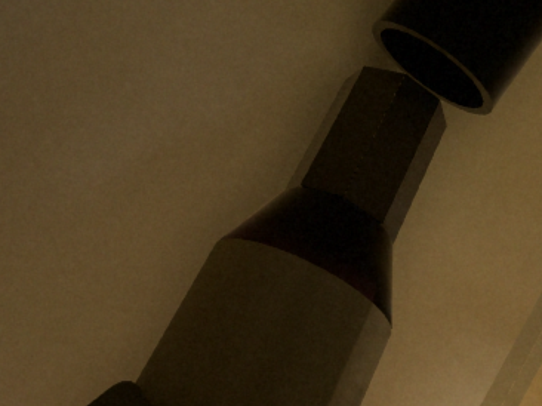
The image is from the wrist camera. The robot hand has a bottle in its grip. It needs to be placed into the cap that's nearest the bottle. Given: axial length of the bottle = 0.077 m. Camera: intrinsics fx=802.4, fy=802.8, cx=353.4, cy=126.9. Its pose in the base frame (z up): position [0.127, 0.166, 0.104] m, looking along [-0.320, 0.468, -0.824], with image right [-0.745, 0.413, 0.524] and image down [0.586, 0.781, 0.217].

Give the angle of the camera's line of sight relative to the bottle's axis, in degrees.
59
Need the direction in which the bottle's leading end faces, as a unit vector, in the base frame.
[-0.91, -0.22, -0.34]
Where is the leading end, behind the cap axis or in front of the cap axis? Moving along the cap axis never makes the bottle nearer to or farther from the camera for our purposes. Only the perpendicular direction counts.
Behind
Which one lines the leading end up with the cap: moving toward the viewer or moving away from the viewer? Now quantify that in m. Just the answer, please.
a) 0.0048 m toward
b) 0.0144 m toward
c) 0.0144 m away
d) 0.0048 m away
a
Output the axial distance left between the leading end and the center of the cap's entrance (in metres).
0.0060
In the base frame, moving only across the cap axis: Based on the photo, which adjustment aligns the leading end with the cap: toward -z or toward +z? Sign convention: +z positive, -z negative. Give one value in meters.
0.0046
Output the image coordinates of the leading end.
x=395, y=102
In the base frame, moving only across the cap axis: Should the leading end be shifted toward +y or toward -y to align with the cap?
-y
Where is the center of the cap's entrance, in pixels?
x=431, y=69
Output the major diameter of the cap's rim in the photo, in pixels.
123
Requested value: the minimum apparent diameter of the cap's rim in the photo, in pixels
37
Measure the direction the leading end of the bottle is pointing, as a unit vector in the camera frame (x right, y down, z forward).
[0.41, -0.78, 0.47]
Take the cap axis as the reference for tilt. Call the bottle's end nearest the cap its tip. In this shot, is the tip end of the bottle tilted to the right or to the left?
It's tilted to the left.
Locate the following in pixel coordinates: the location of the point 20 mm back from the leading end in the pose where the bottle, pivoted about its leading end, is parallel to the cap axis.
x=314, y=211
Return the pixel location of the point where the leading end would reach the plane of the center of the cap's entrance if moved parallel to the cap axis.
x=418, y=71
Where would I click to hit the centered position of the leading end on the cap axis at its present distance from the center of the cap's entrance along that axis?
x=406, y=101
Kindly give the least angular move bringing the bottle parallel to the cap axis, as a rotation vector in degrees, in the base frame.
[-6, 19, 3]
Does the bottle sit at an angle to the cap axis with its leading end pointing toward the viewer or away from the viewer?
Away
